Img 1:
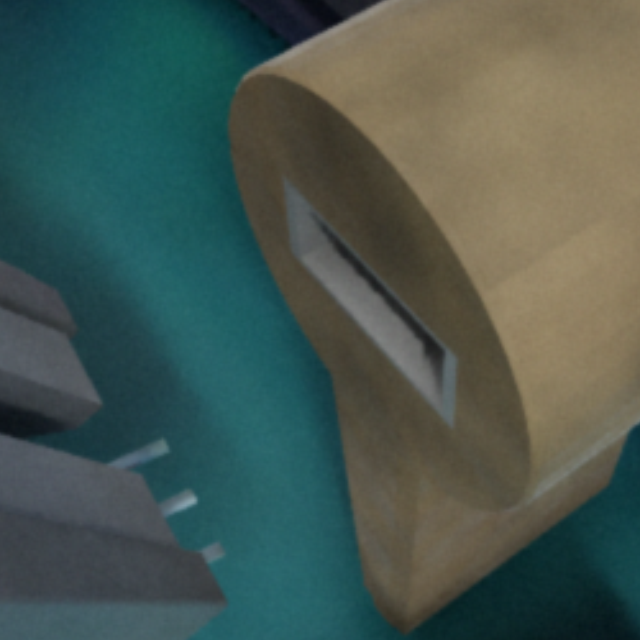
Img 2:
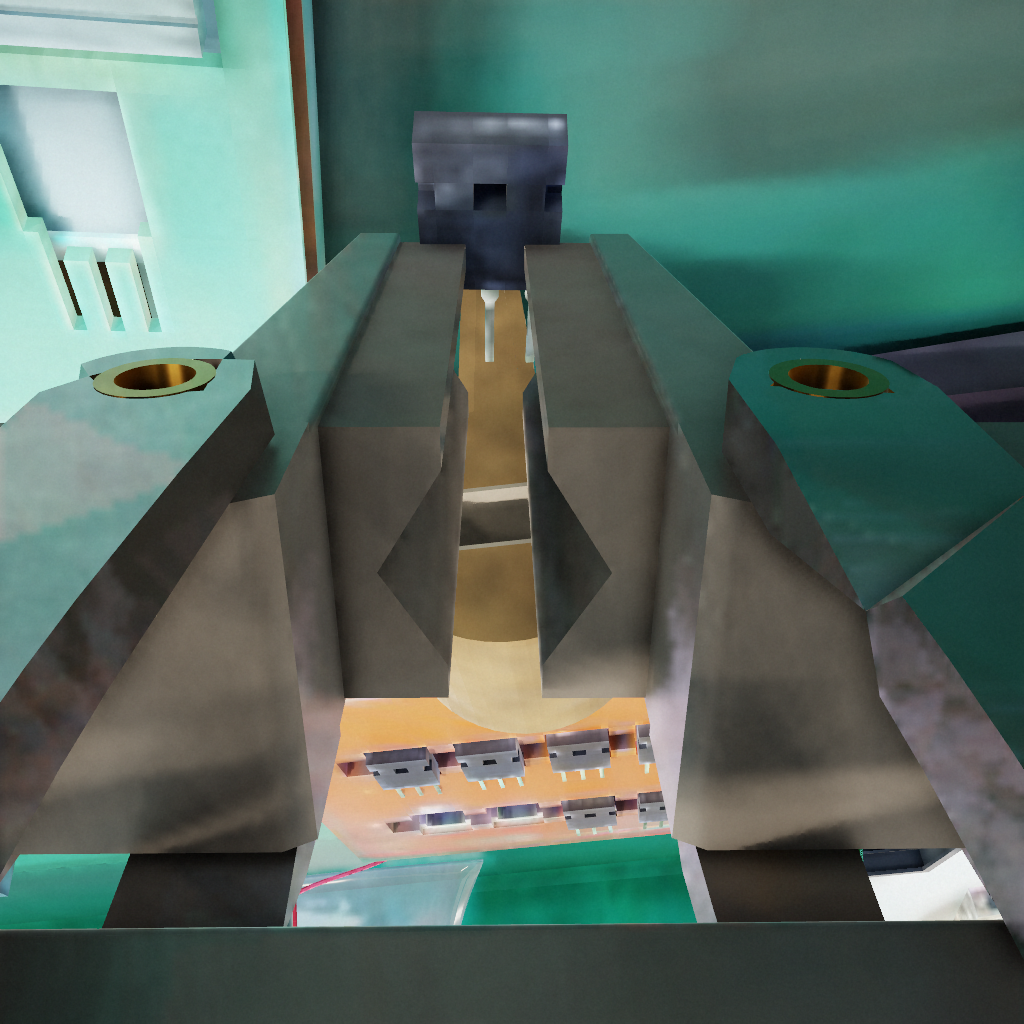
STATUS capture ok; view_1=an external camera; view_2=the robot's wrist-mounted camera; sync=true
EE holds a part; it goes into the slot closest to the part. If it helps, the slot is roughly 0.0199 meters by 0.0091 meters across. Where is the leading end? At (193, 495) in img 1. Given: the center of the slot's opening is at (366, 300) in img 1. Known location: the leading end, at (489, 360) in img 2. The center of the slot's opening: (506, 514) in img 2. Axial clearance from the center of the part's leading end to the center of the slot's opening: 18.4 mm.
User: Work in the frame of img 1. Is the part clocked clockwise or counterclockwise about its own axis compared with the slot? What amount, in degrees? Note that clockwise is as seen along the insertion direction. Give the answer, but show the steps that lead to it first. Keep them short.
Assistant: Across its leading end, its midline runs from (164, 440) to (224, 553)
Matched to the slot, that would run from (164, 442) to (224, 551)
So it's rolled about 4° clockwise
=> 4° clockwise
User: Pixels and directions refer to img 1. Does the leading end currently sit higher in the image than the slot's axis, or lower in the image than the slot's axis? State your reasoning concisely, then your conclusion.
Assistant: Leading end at (193, 495), slot at (366, 300)
Gap along the axis ≈ 18.4 mm
Pushed straight in, it lands at (367, 383)
Its miss has a component of 69.6 px down in the image
Scale that way ≈ 11.69 px/mm
Offset = 69.6 / 11.69 = 6.0 mm
=> lower
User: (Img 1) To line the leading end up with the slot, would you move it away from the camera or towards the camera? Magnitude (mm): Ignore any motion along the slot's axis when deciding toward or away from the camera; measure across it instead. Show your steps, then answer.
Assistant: Img 1: leading end at (193, 495), slot at (366, 300)
Img 2: leading end at (489, 360), slot at (506, 514)
Let g be the gap along the axis, d the offset away from img 1's camera, and s the offset downward in img 1
s ≈ 6.0 mm
In img 1 it looks 21.1 mm out along the axis: 0.94 g + 0.33 d - 0.01 s = 21.1
In img 2 it looks 1.7 mm across the axis (right is positive): 0.57 d - 0.82 s = 1.7
Solving: g = 18.4 mm, d = 11.6 mm
=> 11.6 mm towards
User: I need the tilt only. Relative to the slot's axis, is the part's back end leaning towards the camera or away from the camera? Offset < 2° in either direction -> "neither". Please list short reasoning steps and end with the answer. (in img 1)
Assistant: If it were straight, the part would be seen about 81° from end-on
It's seen about 82° from end-on
Its back end leans 82 - 81 = 1° away from the camera, so its leading end points towards the camera
=> neither
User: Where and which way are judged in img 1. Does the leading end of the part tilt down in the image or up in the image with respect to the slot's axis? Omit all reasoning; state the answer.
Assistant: down
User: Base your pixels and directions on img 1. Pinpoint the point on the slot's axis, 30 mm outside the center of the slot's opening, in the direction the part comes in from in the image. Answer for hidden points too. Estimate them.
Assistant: (39, 503)
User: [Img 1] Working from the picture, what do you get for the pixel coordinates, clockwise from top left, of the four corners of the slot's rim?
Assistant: (293, 190), (444, 350), (442, 413), (300, 258)
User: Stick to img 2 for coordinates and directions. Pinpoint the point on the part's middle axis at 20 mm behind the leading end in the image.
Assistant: (489, 250)
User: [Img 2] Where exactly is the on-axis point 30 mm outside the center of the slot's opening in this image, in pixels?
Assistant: (479, 375)
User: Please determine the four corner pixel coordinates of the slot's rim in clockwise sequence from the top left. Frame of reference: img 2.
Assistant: (437, 495), (571, 481), (578, 533), (438, 548)
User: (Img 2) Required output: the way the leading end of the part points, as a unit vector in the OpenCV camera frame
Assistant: [-0.02, 0.51, 0.86]
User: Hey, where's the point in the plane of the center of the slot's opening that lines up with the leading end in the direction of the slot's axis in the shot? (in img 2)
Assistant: (504, 442)
